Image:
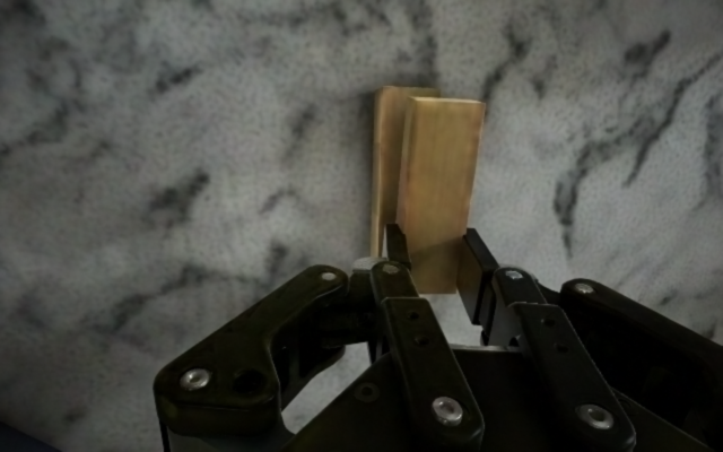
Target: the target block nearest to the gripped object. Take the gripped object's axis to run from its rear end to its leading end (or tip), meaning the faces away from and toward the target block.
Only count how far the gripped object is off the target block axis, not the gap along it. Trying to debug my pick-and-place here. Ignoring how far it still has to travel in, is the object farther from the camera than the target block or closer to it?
Farther

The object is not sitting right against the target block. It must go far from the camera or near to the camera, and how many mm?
Near to the camera, by 6.9 mm.

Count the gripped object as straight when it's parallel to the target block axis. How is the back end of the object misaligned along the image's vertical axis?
Tilted down

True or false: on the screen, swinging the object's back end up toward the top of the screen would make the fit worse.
False

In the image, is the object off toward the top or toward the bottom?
Bottom

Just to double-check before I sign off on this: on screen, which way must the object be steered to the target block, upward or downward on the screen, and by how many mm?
Upward, 2.2 mm
